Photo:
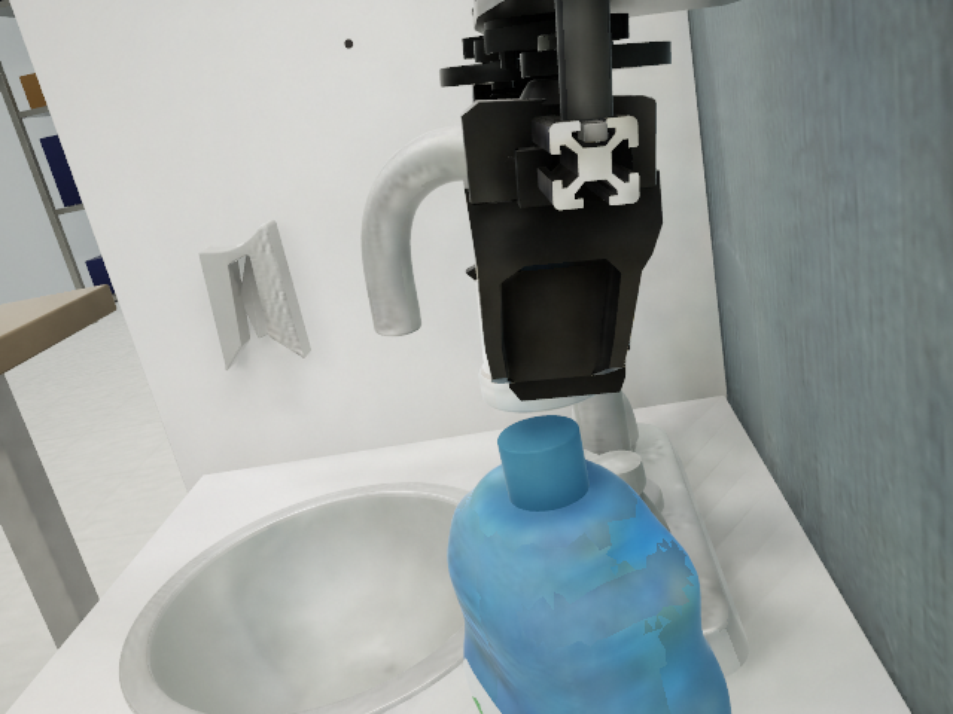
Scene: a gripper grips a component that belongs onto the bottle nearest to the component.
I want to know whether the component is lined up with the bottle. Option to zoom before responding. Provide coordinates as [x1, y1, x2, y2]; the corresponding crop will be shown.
[450, 310, 670, 530]
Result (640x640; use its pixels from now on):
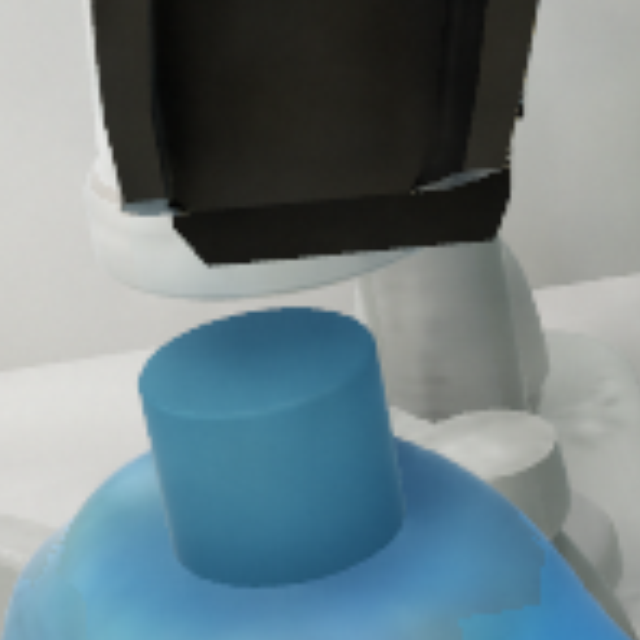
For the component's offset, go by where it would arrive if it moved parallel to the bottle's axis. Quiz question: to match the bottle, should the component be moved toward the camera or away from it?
Toward it
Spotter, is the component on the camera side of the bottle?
No
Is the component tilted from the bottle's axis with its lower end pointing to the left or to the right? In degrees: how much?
left, 1°
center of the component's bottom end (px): (278, 227)
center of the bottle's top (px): (254, 355)
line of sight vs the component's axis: 69°
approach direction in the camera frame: [0.20, 0.93, 0.32]
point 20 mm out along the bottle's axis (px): (196, 59)
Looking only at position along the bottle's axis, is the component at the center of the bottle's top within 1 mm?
no
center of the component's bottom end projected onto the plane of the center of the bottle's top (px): (288, 281)
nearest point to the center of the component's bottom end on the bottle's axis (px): (243, 299)
